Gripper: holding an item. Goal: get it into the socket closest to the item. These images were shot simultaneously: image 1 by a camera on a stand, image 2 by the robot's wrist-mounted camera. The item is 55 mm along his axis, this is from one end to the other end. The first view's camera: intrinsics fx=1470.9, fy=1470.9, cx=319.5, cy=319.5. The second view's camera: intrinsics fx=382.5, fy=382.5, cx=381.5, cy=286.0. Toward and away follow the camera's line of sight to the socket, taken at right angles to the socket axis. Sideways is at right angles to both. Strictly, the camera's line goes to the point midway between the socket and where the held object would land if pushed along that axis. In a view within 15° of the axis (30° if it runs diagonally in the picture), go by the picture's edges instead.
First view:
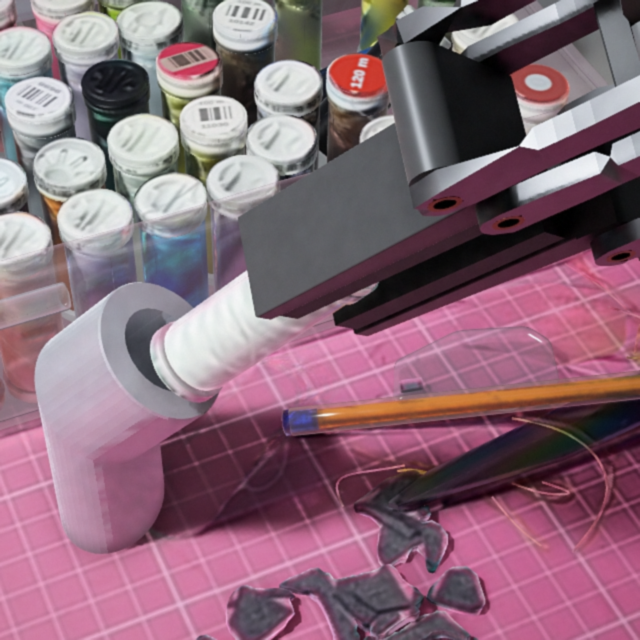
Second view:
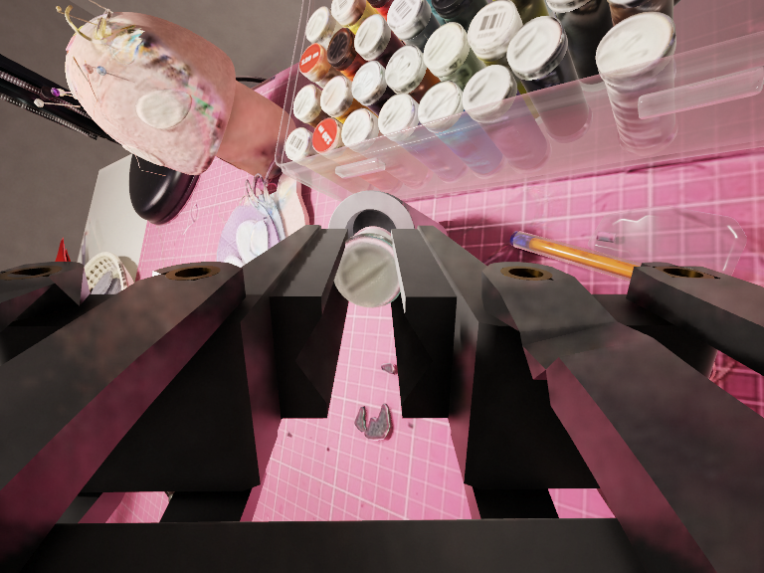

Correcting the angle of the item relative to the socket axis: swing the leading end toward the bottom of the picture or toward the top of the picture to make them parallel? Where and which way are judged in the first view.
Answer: up
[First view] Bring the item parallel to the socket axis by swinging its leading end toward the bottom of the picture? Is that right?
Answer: no
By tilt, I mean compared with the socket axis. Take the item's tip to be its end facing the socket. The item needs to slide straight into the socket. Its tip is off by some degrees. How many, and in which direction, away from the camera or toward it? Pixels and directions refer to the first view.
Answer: 4 degrees, toward the camera.
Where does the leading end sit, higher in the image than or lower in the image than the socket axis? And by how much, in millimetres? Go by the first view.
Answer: lower, 5.7 mm
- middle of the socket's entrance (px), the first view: (163, 349)
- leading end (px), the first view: (181, 366)
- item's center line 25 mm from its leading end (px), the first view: (251, 314)
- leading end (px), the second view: (374, 250)
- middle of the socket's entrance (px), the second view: (371, 236)
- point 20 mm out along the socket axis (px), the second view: (365, 241)
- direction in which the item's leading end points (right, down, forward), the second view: [0.01, -0.16, 0.99]
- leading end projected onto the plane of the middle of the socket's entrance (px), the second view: (374, 249)
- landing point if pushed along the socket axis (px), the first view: (173, 371)
